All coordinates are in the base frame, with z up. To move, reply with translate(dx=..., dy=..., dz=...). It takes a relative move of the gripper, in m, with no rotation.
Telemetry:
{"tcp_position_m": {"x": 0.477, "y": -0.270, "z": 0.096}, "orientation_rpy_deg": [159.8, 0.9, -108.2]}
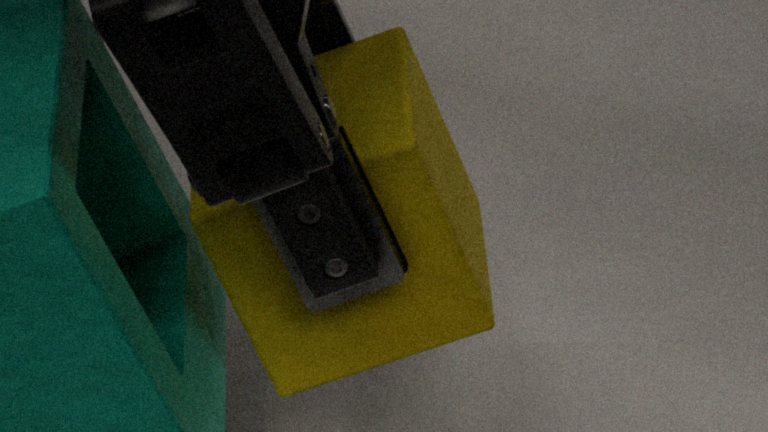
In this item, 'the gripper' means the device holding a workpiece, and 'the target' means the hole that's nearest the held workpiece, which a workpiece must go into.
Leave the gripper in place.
translate(dx=0.000, dy=0.000, dz=0.000)
